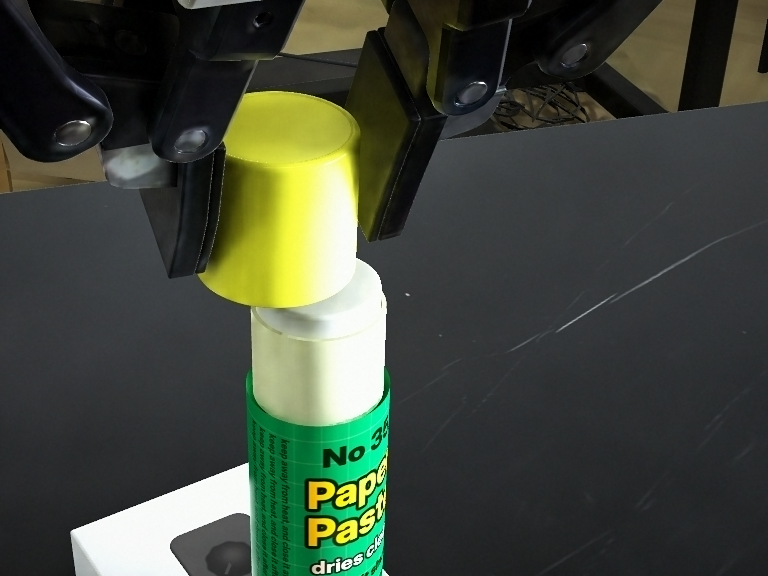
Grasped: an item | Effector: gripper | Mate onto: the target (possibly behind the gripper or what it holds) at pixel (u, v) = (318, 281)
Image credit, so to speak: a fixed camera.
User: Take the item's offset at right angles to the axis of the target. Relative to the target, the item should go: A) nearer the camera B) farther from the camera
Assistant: B

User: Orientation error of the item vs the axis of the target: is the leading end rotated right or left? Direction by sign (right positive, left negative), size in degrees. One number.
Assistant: -1.2

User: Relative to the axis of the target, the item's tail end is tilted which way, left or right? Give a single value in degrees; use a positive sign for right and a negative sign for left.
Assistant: 1.2

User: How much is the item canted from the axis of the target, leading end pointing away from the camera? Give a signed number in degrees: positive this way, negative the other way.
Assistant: 1.2

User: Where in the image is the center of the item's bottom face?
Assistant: [275, 262]

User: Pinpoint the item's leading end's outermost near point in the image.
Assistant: [274, 308]

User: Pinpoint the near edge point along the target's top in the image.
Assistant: [319, 317]

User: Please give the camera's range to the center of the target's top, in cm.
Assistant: 26.7 cm

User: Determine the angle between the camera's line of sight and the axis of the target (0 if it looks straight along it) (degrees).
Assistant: 57.3°

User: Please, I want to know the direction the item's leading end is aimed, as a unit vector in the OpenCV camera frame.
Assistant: [-0.05, 0.83, 0.56]

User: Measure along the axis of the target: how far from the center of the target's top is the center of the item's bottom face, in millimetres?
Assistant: 8.1 mm

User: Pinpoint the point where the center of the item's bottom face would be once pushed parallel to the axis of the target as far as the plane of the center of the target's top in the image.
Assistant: [276, 298]

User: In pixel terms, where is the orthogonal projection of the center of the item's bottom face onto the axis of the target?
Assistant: [318, 246]

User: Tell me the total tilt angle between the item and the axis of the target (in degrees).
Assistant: 1.7°
